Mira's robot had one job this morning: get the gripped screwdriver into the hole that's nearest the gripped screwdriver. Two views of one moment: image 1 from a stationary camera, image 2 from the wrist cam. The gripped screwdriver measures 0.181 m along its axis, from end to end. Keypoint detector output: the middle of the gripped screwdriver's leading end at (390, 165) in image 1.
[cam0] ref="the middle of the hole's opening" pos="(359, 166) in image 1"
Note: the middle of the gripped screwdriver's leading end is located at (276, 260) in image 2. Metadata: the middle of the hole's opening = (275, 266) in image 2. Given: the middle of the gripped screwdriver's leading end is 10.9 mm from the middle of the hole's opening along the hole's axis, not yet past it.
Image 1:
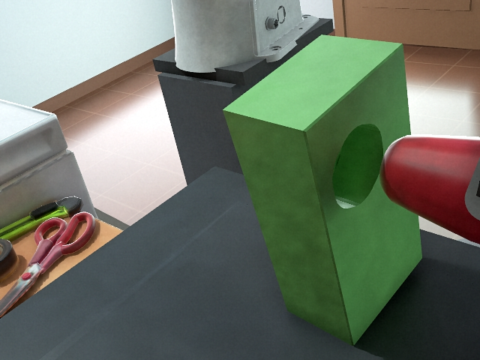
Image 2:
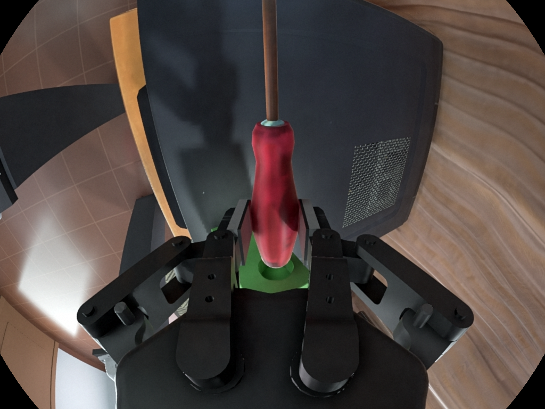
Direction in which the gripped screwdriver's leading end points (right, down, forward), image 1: [-0.71, -0.24, 0.67]
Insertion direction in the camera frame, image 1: [-0.70, -0.26, 0.66]
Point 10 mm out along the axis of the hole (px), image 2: (275, 257)
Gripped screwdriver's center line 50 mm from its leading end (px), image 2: (274, 205)
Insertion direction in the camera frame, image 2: [0.03, 0.83, 0.56]
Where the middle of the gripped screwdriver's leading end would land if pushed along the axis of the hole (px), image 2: (276, 269)
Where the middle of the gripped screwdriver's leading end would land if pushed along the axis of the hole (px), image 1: (359, 156)
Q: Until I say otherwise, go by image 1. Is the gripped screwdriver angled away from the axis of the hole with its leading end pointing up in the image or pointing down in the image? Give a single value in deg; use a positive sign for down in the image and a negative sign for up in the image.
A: 1
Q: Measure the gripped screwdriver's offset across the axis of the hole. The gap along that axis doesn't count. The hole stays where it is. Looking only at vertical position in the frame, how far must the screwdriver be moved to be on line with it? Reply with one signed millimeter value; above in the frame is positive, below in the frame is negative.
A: -3.1 mm
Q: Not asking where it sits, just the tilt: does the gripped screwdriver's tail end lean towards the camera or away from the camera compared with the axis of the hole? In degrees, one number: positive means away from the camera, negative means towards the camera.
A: 0
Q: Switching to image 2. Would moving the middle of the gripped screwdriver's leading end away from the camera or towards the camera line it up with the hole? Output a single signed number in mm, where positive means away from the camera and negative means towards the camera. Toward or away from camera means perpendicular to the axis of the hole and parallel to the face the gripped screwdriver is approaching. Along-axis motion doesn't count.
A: 3.3
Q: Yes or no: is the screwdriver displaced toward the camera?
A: Yes
